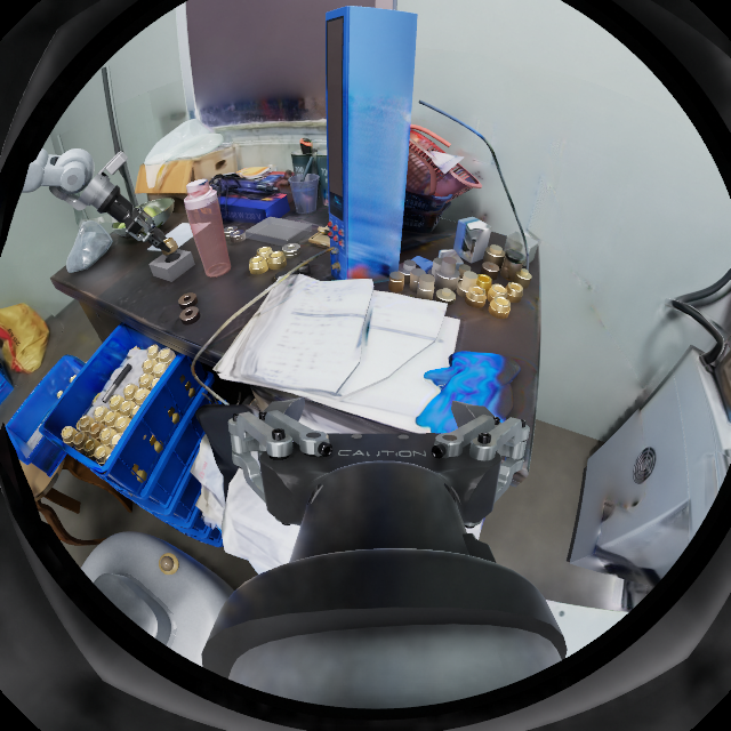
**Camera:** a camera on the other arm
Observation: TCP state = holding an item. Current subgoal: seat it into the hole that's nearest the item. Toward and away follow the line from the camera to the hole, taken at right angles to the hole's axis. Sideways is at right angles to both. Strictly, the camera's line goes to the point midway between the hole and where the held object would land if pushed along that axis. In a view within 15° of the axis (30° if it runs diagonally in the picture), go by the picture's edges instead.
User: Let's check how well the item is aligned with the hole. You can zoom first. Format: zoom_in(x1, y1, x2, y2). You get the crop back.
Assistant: zoom_in(140, 200, 260, 320)
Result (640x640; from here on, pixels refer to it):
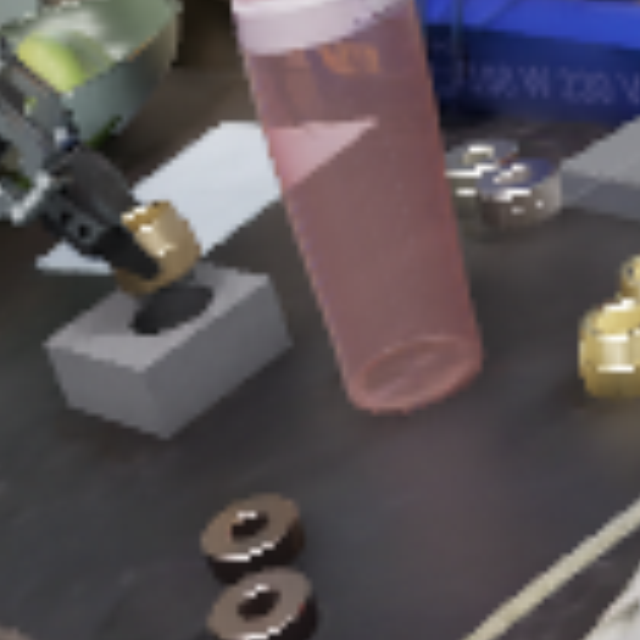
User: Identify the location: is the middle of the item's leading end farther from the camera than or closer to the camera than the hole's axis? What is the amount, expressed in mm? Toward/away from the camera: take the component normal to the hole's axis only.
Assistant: Hard to tell from this view: somewhere between 15.0 mm closer and 13.0 mm farther. I'd look again from closer, or from another side.
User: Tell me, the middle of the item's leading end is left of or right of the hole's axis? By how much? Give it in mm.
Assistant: Unclear from this view: probably between 5.0 mm left and 7.0 mm right. A closer look or another angle would help.
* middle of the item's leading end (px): (161, 270)
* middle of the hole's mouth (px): (172, 310)
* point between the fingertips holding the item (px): (158, 257)
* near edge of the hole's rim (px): (178, 327)
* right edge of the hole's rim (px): (214, 292)
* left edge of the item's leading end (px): (121, 292)
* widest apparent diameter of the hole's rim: 92 px
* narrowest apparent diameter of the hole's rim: 36 px
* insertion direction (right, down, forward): [-0.01, 0.66, 0.75]
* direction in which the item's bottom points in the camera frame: [0.10, 0.63, 0.77]
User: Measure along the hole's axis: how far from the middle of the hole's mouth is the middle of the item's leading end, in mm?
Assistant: Hard to tell at this size: about 0 to 72 mm. A closer look would settle it.
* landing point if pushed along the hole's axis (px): (174, 306)
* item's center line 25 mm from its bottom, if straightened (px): (145, 221)
